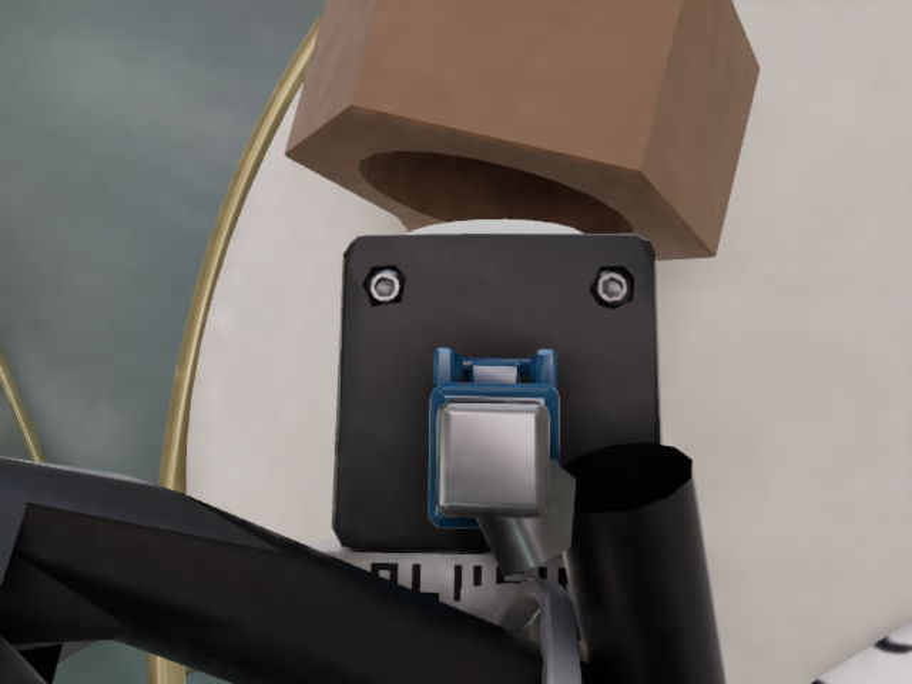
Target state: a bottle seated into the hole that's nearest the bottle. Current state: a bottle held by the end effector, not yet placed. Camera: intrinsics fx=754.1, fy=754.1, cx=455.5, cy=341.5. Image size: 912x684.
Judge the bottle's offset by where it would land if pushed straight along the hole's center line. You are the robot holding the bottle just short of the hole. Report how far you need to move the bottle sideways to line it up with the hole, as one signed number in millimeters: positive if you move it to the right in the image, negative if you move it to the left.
-1.7 mm
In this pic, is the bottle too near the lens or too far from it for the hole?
Too far
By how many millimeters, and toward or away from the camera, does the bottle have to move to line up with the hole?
10.5 mm toward the camera.
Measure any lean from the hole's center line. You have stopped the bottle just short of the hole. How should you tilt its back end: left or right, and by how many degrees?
Left, 14°
